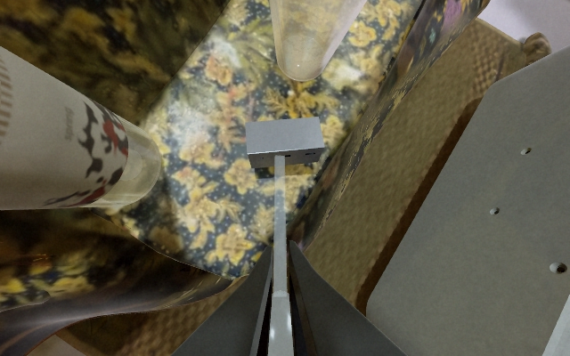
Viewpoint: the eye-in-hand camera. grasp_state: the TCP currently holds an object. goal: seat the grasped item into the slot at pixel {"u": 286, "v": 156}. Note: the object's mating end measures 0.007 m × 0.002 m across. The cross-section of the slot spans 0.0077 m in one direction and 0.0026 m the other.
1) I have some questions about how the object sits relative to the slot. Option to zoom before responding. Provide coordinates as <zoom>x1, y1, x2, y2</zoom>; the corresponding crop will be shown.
<zoom>230, 120, 330, 220</zoom>
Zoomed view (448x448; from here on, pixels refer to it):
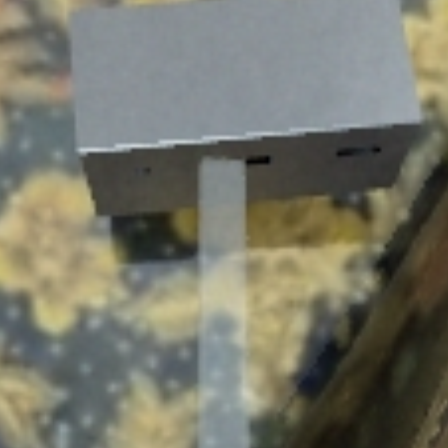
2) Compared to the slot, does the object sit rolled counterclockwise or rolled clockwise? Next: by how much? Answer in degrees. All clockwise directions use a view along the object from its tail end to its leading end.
Unclear from this view: probably between 13° clockwise and 28° counterclockwise. I'd look again from closer, or from another side.
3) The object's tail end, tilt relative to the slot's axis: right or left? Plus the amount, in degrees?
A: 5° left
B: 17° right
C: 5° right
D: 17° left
A
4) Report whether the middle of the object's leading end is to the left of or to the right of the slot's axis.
left
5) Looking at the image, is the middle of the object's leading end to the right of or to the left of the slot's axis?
left
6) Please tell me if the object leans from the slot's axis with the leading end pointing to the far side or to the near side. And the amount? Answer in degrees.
far side, 9°
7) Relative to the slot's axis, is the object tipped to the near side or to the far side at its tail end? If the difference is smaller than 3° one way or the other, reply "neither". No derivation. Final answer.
near side
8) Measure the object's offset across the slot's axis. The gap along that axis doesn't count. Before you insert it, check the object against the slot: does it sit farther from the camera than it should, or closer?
Closer
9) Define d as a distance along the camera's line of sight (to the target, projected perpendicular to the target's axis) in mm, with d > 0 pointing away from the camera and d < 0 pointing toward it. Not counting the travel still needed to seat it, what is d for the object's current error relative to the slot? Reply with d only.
-8
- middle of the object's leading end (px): x=222, y=160
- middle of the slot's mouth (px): x=250, y=161
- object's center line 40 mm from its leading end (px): x=224, y=408
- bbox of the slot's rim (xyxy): [227, 156, 274, 166]
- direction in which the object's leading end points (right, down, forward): [-0.02, -0.88, 0.48]
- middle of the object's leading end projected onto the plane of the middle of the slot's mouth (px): x=220, y=144
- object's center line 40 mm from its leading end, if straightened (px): x=254, y=417
